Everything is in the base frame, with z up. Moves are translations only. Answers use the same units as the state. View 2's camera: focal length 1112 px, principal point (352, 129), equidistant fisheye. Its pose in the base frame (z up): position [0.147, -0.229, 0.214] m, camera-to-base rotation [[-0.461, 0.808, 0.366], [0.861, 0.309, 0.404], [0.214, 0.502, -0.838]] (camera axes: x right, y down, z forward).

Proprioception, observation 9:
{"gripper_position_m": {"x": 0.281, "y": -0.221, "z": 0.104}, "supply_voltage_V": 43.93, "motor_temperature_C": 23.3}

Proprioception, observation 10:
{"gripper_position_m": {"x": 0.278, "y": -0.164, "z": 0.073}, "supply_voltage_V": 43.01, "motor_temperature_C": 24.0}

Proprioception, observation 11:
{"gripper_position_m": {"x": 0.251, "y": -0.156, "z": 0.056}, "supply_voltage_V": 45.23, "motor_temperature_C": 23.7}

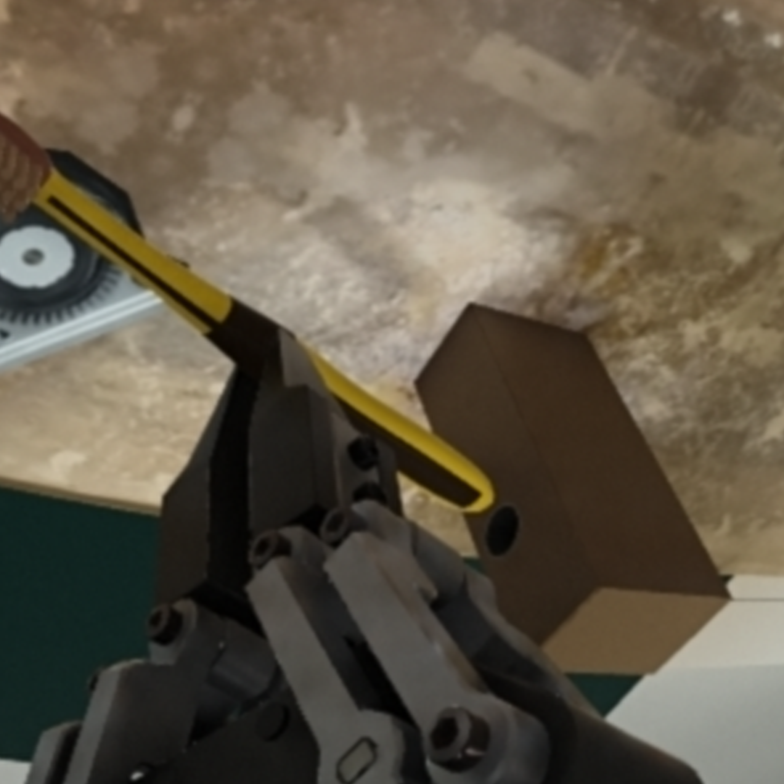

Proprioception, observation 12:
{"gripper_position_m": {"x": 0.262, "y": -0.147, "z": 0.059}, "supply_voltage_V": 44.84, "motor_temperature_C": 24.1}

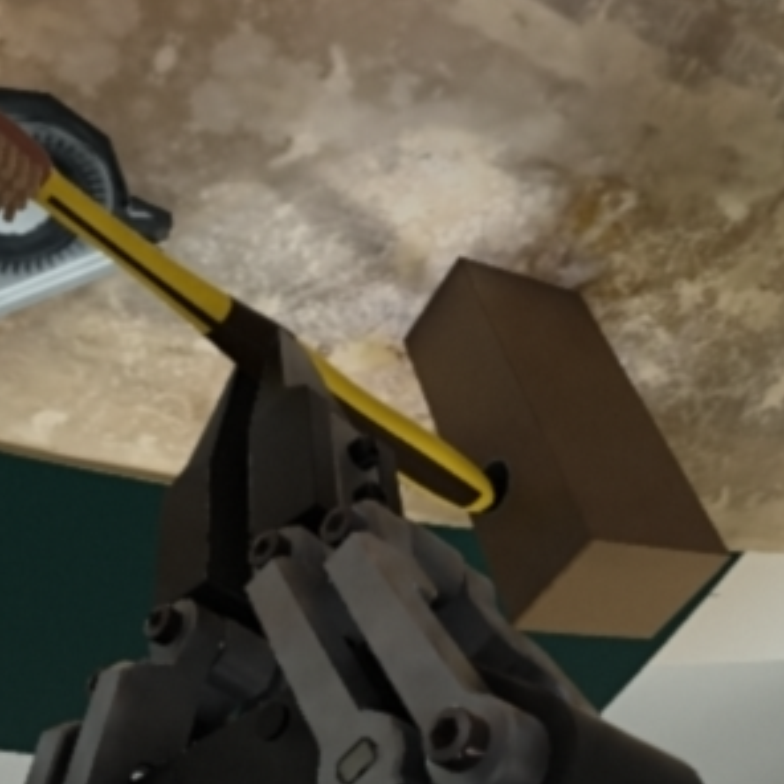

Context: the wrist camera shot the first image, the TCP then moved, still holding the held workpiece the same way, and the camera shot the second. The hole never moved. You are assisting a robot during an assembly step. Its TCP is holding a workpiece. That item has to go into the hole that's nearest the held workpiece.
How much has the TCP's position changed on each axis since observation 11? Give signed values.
{"x": 0.011, "y": 0.009, "z": 0.003}
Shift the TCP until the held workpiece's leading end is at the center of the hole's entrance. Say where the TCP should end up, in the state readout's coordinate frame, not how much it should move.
{"x": 0.262, "y": -0.144, "z": 0.054}
